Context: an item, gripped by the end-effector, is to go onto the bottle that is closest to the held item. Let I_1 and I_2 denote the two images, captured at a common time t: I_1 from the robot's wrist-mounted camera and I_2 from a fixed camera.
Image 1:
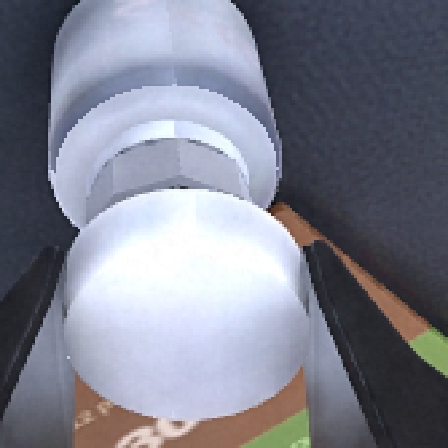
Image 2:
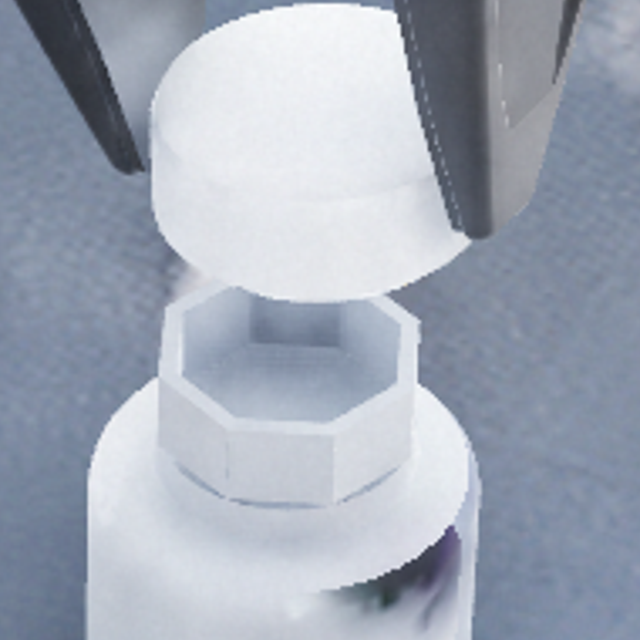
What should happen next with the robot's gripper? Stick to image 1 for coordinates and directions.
Swing the item's rear end 3 degrees right and 2 degrees away from the camera, pivoting on its leading end. Shift the item 1 mm left and 5 mm away from the camera. Then guide it straight on.
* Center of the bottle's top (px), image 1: (173, 243)
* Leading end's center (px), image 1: (184, 273)
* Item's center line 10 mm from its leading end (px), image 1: (186, 337)
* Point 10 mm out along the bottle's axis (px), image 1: (178, 301)
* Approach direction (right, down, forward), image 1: [-0.14, -0.47, 0.87]
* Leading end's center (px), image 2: (322, 209)
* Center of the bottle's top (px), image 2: (288, 347)
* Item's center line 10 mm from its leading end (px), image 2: (319, 108)
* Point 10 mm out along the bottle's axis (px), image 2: (290, 252)
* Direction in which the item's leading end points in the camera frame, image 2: [0.01, 0.78, 0.62]
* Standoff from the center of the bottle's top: 11 mm
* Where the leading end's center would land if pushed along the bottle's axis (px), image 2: (320, 310)
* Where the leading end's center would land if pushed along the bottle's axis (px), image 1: (178, 212)
